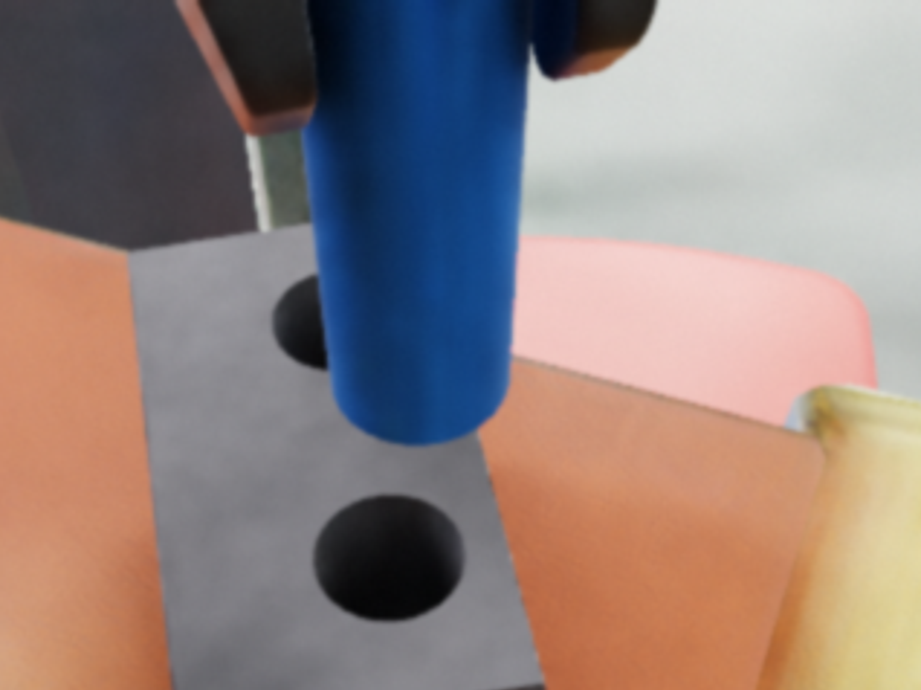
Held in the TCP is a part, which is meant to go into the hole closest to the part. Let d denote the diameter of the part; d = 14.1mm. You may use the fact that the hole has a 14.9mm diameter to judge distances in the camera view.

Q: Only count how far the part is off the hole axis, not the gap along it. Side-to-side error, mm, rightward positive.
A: 3.2 mm
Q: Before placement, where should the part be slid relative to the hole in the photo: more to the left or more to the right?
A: It should be slid more to the left.
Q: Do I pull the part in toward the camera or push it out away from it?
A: Push it out away from the camera, 1.1 mm.
